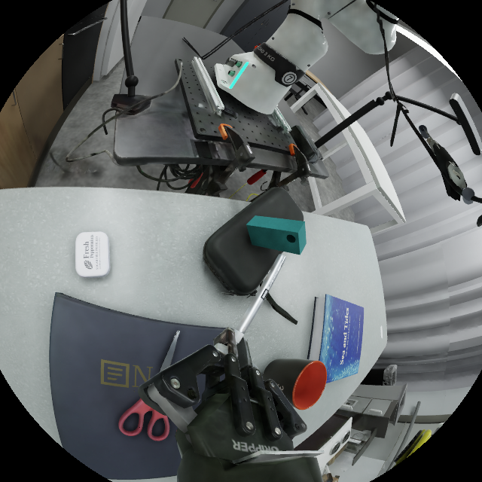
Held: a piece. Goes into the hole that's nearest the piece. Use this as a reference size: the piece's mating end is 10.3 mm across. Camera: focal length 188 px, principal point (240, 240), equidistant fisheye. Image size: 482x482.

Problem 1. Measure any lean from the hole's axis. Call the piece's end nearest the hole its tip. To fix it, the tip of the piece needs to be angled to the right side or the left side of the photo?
It needs to be angled to the right side.
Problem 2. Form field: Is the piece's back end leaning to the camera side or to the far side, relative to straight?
The back end leans 8° to the far side.
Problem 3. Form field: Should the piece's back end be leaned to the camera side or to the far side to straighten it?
The back end should be leaned 8° to the camera side.
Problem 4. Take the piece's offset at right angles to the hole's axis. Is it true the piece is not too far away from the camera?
No
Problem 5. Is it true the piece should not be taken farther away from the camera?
Yes
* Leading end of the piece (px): (282, 256)
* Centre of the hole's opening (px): (291, 238)
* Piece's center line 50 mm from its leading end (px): (263, 292)
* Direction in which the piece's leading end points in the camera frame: [0.51, -0.71, 0.49]
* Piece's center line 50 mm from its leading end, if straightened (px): (261, 287)
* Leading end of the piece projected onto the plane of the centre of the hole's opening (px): (290, 243)
